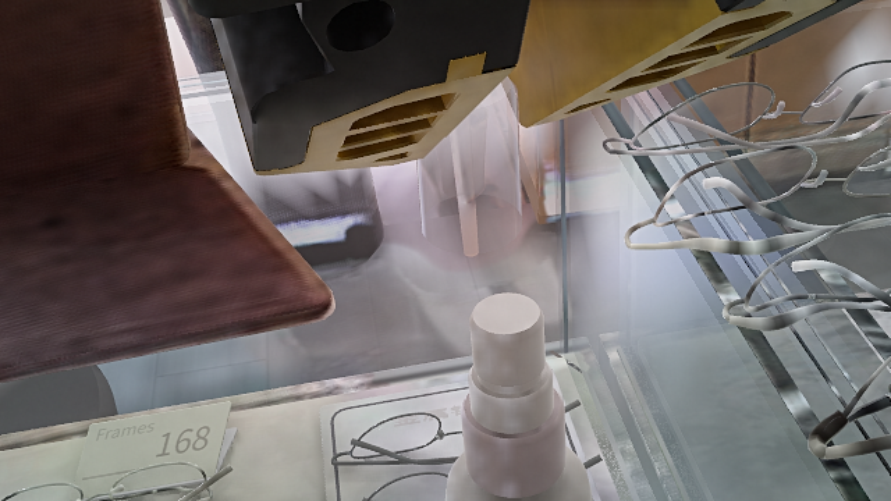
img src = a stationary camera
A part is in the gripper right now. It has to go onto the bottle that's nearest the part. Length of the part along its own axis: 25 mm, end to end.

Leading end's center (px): (471, 223)
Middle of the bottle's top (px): (506, 313)
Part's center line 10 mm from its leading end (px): (468, 171)
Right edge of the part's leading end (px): (522, 220)
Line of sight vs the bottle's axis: 52°
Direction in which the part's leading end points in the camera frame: [0.06, 0.79, 0.61]
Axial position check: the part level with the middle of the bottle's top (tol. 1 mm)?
No
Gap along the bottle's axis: 1.82 cm
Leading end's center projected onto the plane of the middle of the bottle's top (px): (479, 312)
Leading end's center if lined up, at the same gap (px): (500, 223)
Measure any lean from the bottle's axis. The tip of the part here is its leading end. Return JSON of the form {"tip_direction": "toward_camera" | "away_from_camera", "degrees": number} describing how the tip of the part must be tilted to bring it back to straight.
{"tip_direction": "toward_camera", "degrees": 4}
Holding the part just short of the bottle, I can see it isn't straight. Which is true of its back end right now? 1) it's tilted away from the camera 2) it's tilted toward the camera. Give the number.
2
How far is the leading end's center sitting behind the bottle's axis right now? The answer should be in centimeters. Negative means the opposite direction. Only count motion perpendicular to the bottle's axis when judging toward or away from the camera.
0.08
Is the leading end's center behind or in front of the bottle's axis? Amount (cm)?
Behind, 0.08 cm
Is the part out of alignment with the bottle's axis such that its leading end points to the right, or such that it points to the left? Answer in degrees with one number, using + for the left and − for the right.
1
